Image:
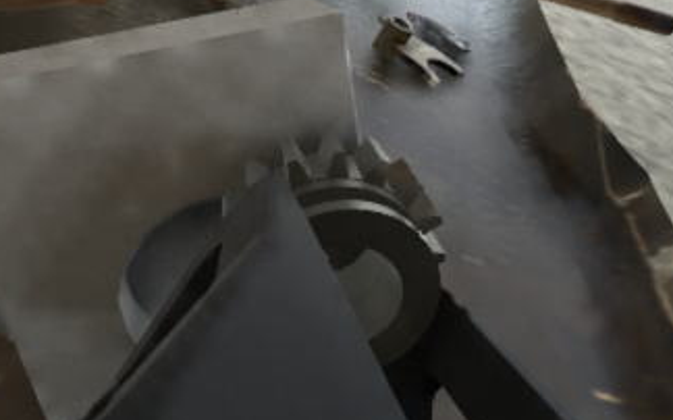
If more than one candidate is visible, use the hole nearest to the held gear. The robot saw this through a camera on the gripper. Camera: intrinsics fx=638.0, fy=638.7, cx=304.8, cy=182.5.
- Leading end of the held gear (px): [323, 231]
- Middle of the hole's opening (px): [228, 293]
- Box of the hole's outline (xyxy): [120, 196, 330, 379]
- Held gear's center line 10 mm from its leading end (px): [332, 258]
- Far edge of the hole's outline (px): [259, 372]
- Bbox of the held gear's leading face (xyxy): [216, 130, 426, 319]
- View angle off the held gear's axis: 29°
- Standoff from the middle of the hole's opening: 2.3 mm
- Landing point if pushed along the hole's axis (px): [320, 226]
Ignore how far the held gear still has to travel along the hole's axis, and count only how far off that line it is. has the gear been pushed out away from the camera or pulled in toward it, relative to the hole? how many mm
pulled in toward the camera, 6.9 mm
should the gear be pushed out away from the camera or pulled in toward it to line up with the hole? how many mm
pushed out away from the camera, 6.9 mm
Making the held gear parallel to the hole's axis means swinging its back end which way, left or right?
Right
